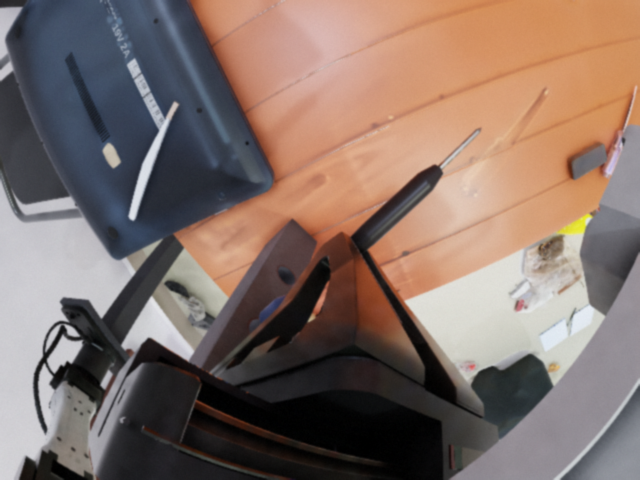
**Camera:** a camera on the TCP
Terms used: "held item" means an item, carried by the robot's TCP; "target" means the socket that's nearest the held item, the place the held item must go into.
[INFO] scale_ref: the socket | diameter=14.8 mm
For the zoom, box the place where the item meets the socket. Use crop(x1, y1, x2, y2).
crop(220, 280, 320, 380)
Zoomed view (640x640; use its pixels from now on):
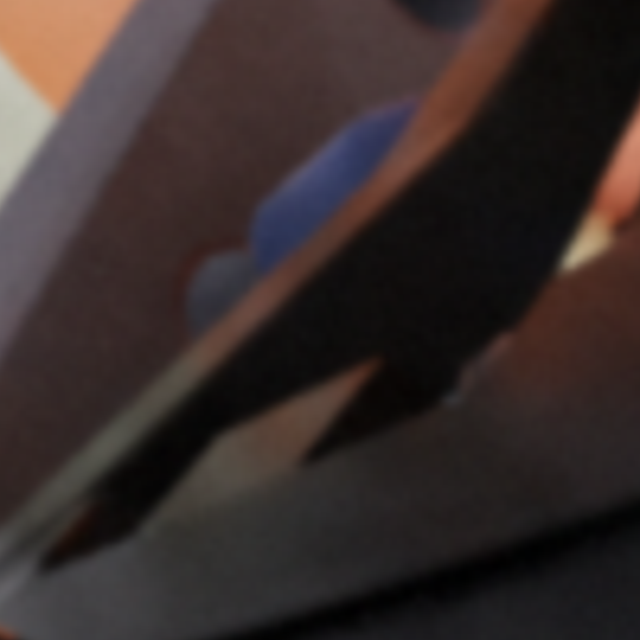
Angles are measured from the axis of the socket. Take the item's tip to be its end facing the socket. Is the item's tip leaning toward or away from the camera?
It's leaning toward the camera.
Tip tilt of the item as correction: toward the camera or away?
As correction, the tip should be tilted 7° away from the camera.
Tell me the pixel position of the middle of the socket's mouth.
(264, 334)
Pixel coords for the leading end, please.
(305, 276)
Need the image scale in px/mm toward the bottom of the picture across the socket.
12.6
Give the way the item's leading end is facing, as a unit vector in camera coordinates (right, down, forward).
[-0.69, 0.66, 0.29]
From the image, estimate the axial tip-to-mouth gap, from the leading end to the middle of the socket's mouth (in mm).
7.3
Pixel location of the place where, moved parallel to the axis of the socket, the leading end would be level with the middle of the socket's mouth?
(252, 315)
